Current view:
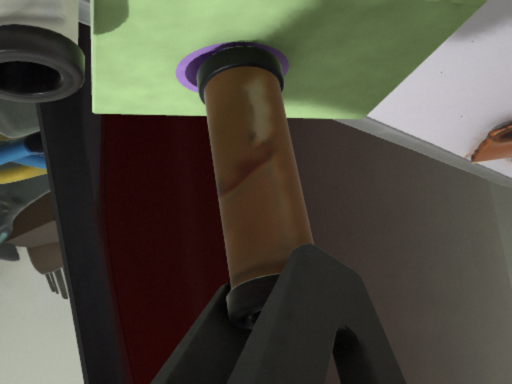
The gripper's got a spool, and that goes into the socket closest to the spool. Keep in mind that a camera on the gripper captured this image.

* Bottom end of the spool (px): (239, 73)
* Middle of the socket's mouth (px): (232, 71)
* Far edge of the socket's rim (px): (234, 92)
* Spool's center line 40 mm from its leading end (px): (262, 243)
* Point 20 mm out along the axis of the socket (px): (240, 155)
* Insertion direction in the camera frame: [-0.09, -0.96, 0.28]
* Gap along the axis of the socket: 2.9 mm
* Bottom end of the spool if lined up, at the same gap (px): (233, 83)
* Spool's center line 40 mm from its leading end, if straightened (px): (256, 256)
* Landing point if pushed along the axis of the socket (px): (238, 61)
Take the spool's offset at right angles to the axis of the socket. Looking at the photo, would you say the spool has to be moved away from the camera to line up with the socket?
Yes
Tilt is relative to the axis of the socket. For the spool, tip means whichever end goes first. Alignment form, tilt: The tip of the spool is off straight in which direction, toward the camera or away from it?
The tip is off straight by 11.4° away from the camera.
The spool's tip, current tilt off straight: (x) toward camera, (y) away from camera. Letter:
y
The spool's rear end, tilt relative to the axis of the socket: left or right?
Right
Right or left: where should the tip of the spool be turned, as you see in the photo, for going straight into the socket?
right
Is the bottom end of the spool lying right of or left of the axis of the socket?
Right
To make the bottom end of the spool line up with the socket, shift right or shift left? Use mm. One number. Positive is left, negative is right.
1.4
